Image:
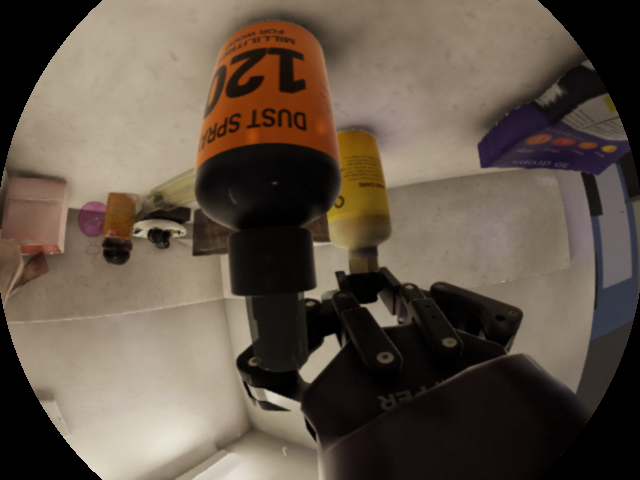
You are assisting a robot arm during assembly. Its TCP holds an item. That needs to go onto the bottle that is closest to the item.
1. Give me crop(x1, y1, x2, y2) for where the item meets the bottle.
crop(300, 210, 400, 310)
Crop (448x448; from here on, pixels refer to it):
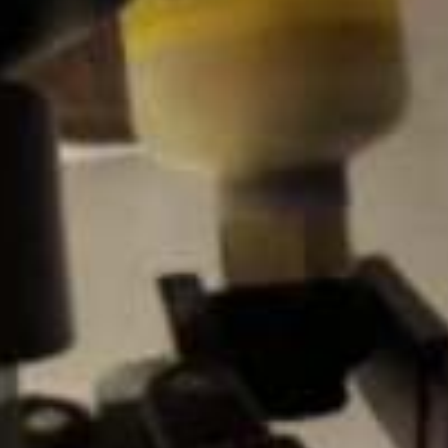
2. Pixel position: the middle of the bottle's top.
(290, 278)
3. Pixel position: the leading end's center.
(280, 285)
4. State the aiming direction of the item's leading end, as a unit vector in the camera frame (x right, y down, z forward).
[-0.09, -0.99, 0.11]
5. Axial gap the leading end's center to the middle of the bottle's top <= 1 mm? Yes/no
Yes
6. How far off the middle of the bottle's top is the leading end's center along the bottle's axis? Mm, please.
1 mm
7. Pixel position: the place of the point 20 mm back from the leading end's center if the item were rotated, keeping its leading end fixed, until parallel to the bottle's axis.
(291, 407)
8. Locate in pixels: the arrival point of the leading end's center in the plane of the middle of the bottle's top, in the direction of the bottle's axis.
(280, 280)
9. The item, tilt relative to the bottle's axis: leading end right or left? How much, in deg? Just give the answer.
0°
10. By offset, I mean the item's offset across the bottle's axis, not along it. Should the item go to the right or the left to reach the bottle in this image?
The right
